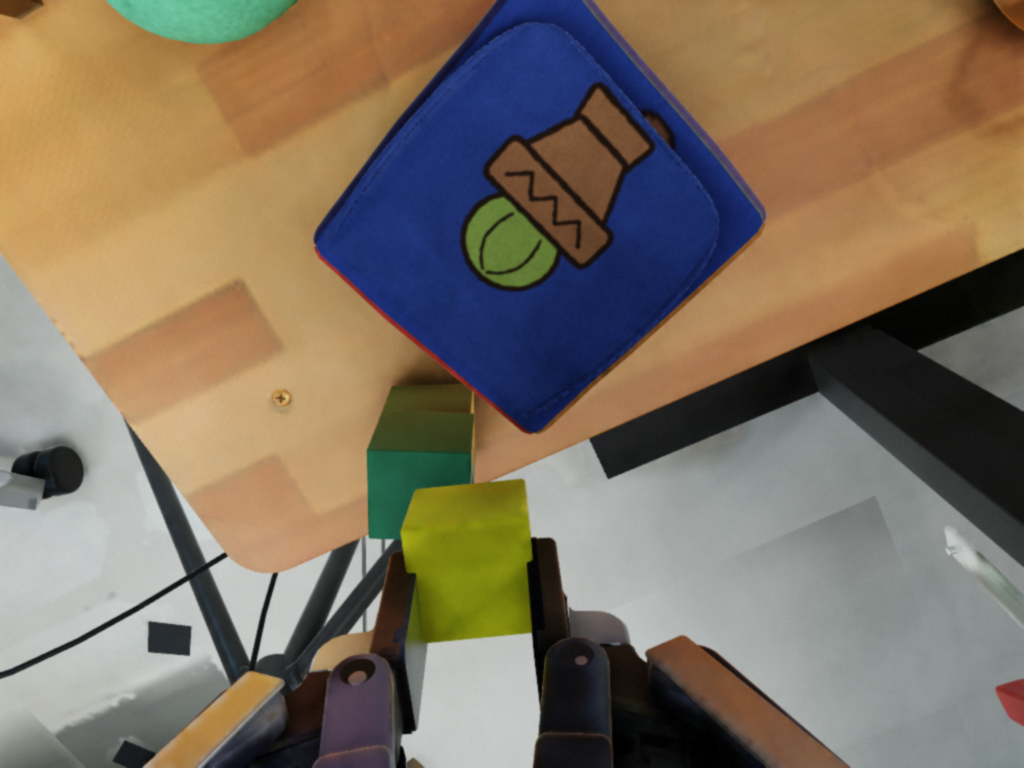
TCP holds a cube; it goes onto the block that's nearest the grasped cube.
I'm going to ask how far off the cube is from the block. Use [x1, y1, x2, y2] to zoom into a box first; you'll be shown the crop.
[360, 380, 720, 740]
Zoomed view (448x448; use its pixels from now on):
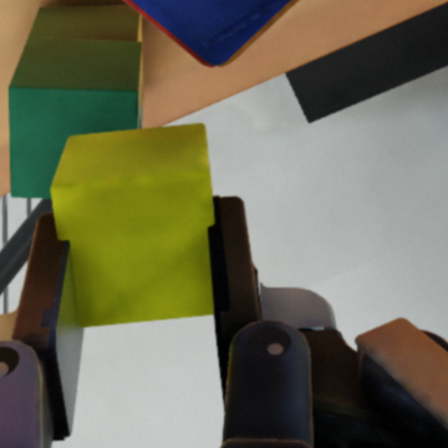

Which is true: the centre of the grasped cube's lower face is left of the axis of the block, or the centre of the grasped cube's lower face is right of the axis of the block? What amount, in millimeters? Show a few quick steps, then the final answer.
Leading end at (144, 192), block at (73, 146)
Gap along the axis ≈ 17.2 mm
Pushed straight on, it lands at (146, 151)
Its miss has a component of 73.4 px right
Scale that way ≈ 4.35 px/mm
Offset = 73.4 / 4.35 = 16.9 mm
=> 16.9 mm right

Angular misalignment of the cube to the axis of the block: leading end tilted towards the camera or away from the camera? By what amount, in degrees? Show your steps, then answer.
If it were straight, the cube would be seen about 33° from end-on
It's seen about 24° from end-on
Its tail end leans 33 - 24 = 9° towards the camera, so its leading end points away from the camera
=> 9° away

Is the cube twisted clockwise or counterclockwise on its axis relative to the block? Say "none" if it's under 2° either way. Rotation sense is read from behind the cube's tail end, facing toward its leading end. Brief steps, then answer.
Across its leading end, its midline runs from (75, 198) to (212, 185)
Matched to the block, that would run from (75, 189) to (212, 195)
So it's rolled about 8° counterclockwise
=> Counterclockwise

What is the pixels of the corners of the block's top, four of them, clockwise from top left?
(7, 85), (139, 91), (135, 203), (9, 198)

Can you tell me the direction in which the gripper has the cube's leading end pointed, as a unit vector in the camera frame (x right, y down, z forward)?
[-0.02, -0.21, 0.98]

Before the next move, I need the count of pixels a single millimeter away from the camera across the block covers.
3.8

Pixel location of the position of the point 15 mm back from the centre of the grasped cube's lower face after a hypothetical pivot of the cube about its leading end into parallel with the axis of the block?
(142, 234)
